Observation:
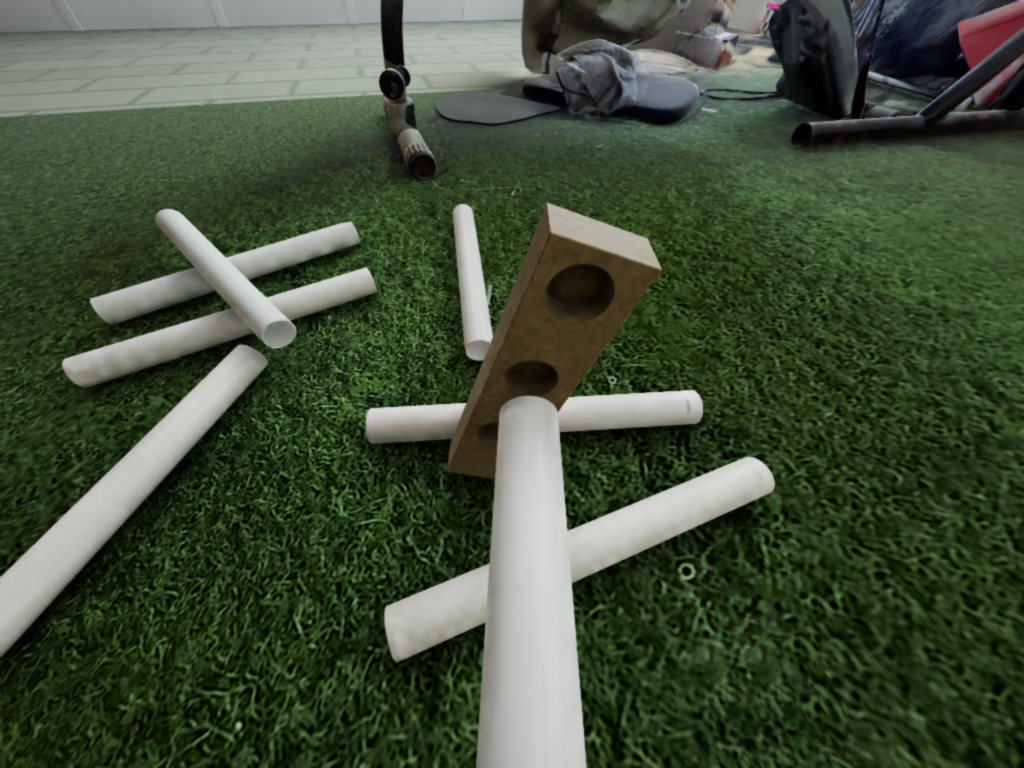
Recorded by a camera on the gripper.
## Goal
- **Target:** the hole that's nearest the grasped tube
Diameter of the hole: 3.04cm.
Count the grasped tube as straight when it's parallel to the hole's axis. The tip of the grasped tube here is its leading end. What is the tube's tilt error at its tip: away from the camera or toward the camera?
The tip is off by 5° away from the camera.
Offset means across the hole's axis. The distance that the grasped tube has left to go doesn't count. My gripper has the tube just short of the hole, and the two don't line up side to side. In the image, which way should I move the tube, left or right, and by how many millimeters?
Right, 2 mm
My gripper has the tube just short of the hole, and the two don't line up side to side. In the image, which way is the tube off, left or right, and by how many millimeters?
Left, 2 mm
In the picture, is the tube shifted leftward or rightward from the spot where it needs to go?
It's shifted leftward.
